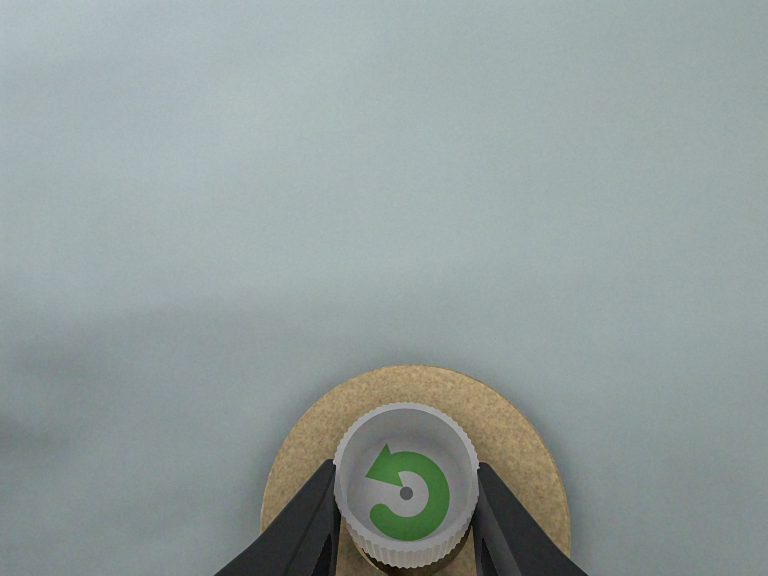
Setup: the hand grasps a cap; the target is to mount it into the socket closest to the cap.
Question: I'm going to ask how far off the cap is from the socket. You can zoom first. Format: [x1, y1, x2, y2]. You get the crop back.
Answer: [340, 356, 560, 576]
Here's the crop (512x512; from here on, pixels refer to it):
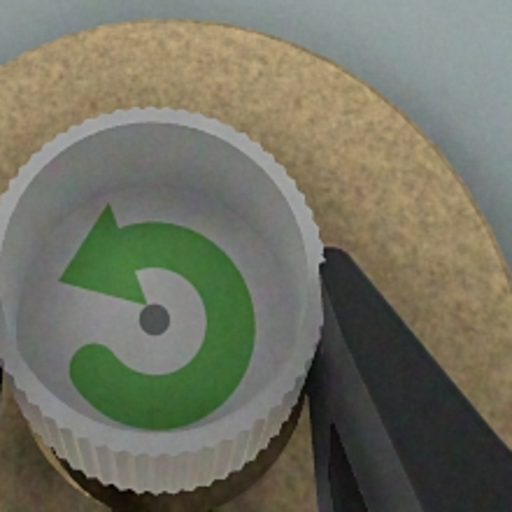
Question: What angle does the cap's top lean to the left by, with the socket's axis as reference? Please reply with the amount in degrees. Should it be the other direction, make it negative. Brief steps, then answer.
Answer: Lower end at (154,325)
10 mm back along its center line: (153,290)
If it were straight, that would be at (144,304)
The difference has a component of 9.3 px to the right
At about 10.43 px/mm, that's 9.3 / 10.43 = 0.9 mm
Its top leans asin(0.9 / 10) = 5° that way, so its lower end points to the left
Answer: -5
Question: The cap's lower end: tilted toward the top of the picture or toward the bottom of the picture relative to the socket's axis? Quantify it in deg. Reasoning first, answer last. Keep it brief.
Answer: Lower end at (154,325)
10 mm back along its center line: (153,290)
If it were straight, that would be at (144,304)
The difference has a component of 13.7 px toward the top of the picture
At about 11.1 px/mm, that's 13.7 / 11.1 = 1.2 mm
Its top leans asin(1.2 / 10) = 7° that way, so its lower end points toward the bottom of the picture
Answer: Down, 7°
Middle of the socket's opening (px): (159,344)
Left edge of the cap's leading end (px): (5,325)
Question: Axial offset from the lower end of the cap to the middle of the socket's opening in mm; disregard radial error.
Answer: Unclear when looking along the axis: roughly 5 to 19 mm. A look from the side would settle it.
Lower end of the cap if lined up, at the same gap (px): (151,328)
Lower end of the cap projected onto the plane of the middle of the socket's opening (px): (161,341)
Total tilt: 9°
